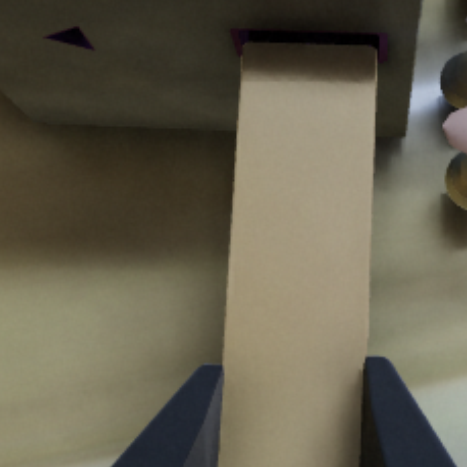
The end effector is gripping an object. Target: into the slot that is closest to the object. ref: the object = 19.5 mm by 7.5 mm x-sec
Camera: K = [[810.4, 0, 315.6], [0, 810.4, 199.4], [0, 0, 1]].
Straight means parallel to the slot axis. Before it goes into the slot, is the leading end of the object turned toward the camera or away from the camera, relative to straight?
toward

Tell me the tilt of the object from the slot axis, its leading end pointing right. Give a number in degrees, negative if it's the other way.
-1

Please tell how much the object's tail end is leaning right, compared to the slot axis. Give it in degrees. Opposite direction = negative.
1

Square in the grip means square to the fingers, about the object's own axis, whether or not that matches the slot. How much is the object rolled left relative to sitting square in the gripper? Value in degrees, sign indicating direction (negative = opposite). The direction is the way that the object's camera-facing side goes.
2
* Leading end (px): (310, 51)
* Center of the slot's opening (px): (309, 45)
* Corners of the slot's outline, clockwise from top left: (237, 29), (379, 34), (378, 60), (245, 56)
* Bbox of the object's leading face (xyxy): [242, 40, 377, 63]
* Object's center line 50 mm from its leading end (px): (293, 398)
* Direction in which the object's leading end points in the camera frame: [0.05, -0.98, 0.19]
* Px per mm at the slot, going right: 6.7
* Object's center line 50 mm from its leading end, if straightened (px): (284, 398)
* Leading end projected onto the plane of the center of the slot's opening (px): (311, 45)
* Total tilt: 6 deg
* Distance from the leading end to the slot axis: 0 mm
